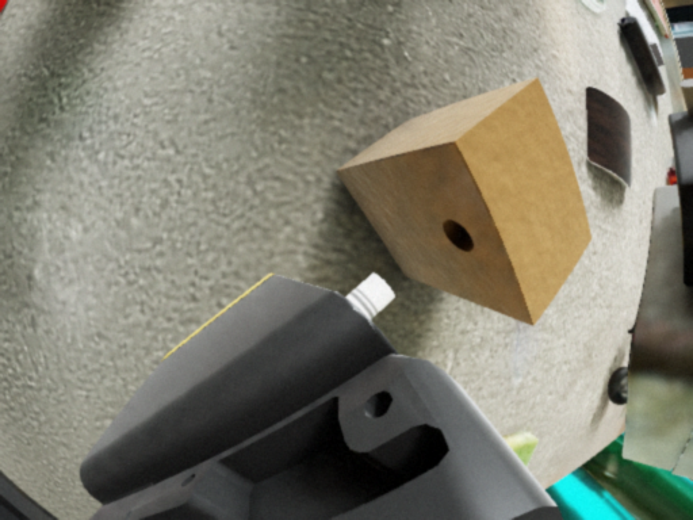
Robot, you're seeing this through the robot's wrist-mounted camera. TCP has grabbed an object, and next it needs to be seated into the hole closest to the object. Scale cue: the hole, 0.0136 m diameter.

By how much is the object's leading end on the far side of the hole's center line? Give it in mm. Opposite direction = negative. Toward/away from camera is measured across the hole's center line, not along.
5

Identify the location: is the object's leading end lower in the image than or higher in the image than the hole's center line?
higher

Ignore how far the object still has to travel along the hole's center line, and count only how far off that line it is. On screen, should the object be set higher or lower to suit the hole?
lower

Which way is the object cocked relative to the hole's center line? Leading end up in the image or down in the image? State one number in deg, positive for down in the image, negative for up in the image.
0

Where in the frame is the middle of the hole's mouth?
(457, 235)

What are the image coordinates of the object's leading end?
(383, 285)

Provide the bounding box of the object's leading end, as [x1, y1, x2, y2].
[372, 273, 394, 298]

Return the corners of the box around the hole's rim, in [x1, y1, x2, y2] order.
[442, 219, 473, 251]

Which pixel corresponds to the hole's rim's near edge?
(465, 229)

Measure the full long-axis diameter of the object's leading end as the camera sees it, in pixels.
33

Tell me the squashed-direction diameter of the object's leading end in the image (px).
8

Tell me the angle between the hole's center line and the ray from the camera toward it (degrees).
61

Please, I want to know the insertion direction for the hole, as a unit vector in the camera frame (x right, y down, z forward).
[0.75, -0.64, 0.19]

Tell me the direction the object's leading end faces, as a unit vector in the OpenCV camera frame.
[0.75, -0.63, 0.19]

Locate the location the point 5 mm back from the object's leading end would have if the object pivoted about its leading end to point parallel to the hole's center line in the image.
(372, 295)

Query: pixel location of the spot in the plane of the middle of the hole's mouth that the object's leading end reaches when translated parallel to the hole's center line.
(443, 230)
